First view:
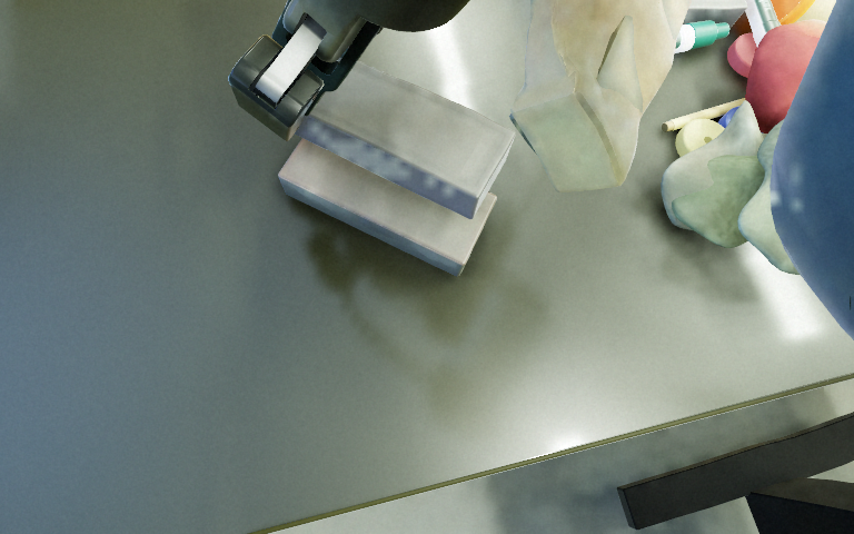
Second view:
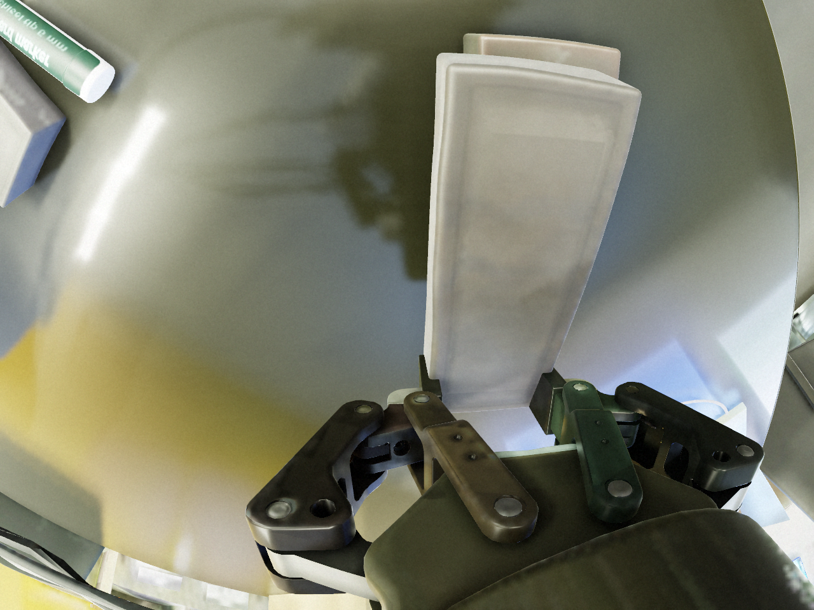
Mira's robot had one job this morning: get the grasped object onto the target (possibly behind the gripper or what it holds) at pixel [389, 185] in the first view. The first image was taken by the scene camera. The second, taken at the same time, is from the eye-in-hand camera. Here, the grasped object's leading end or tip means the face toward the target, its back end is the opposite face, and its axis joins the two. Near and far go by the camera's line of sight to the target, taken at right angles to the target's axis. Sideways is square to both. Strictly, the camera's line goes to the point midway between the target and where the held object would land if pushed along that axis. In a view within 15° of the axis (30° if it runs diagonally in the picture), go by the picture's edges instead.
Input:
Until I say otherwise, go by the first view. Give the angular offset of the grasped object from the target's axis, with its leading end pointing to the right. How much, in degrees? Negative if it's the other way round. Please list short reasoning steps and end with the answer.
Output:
Leading end at [391, 142]
20 mm back along its center line: [390, 120]
If it were straight, that would be at [391, 122]
The difference has a component of 1.3 px to the left
At about 1.8 px/mm, that's 1.3 / 1.8 = 0.7 mm
Its back end leans asin(0.7 / 20) = 2° that way, so its leading end points to the right
Answer: 2

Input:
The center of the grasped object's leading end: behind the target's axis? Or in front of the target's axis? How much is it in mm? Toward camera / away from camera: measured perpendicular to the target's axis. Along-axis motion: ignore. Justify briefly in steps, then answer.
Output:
The first view: leading end at [391, 142], target at [389, 185]
The second view: leading end at [496, 248], target at [542, 208]
Let g be the gap along the axis, d the offset away from the first view's camera, and s the offset to the right in the first view
s ≈ 0.6 mm
In the first view it looks 25.2 mm out along the axis: 0.46 g + 0.89 d = 25.2
In the second view it looks 0.6 mm out along the axis: 0.56 g - 0.24 d - 0.79 s = 0.6
Solving: g = 11.5 mm, d = 22.4 mm
Answer: Behind, 22.4 mm

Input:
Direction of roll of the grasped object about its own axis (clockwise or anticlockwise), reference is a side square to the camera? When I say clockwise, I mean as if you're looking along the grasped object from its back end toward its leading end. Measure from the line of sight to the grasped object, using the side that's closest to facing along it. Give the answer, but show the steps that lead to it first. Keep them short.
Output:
Across its leading end, its midline runs from [298, 98] to [489, 189]
Square to the camera, that would run from [279, 144] to [499, 140]
So it's rolled about 31° clockwise
Answer: Clockwise

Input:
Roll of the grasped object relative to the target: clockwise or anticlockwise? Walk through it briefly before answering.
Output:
Across its leading end, its midline runs from [298, 98] to [489, 189]
Matched to the target, that would run from [295, 101] to [491, 185]
So it's rolled about 3° clockwise
Answer: Clockwise

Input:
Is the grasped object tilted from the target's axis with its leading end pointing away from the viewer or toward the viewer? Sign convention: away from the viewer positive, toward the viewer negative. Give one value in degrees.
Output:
-4

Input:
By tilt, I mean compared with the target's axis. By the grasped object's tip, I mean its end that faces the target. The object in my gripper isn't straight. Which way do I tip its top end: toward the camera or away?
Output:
Toward the camera.

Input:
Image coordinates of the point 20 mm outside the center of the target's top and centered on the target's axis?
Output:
[389, 168]

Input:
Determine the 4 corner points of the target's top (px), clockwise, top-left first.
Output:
[319, 111], [498, 195], [465, 266], [275, 175]

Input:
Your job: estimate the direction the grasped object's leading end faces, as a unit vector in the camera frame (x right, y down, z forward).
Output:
[-0.05, 0.37, 0.93]

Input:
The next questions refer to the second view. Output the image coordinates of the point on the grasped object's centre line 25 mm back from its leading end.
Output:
[513, 295]

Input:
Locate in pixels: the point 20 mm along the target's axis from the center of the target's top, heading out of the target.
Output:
[563, 234]

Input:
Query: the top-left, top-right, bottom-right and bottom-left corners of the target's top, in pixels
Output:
[478, 33], [623, 49], [571, 324], [468, 335]

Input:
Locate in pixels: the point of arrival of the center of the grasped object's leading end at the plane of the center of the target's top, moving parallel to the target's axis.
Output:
[488, 232]

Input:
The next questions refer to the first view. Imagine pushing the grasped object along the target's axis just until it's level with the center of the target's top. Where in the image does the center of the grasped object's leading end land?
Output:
[390, 152]
